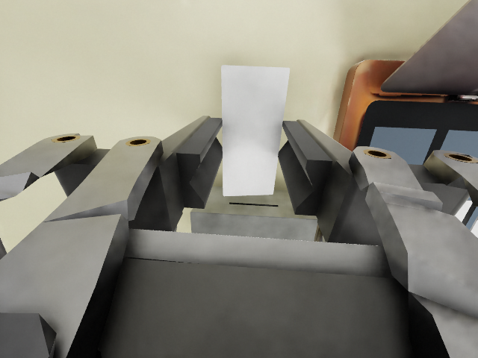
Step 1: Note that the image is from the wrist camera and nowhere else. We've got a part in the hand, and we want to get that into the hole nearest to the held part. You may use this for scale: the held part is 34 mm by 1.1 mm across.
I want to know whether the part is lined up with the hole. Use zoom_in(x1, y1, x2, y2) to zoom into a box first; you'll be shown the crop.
zoom_in(150, 40, 380, 270)
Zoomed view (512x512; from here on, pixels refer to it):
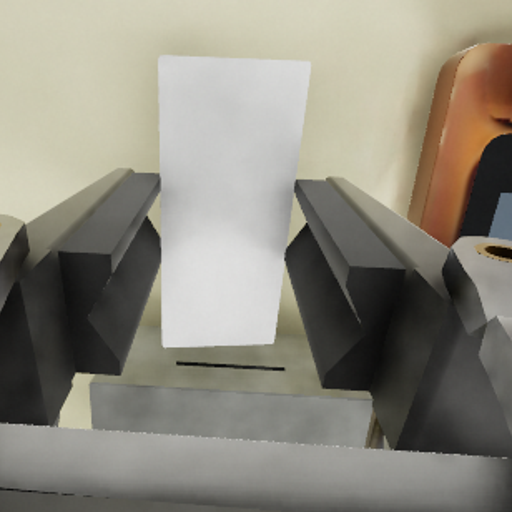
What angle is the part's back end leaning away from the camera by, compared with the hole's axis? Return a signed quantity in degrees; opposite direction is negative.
-7
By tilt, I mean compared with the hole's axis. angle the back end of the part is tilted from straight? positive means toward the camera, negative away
+7°
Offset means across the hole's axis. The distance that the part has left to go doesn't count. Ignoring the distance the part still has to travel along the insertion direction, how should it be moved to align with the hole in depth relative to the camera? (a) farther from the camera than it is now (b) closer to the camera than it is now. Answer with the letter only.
a
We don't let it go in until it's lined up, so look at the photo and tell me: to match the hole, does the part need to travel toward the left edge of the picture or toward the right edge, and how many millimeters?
Toward the right edge, 4.0 mm
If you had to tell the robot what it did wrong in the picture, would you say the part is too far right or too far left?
I'd say it's too far left.
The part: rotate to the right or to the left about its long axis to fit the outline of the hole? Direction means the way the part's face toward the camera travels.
Left
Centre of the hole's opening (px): x=230, y=366
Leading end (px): x=218, y=344
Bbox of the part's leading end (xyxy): [162, 342, 273, 347]
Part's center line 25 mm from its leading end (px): x=223, y=267
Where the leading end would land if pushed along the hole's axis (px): x=217, y=374
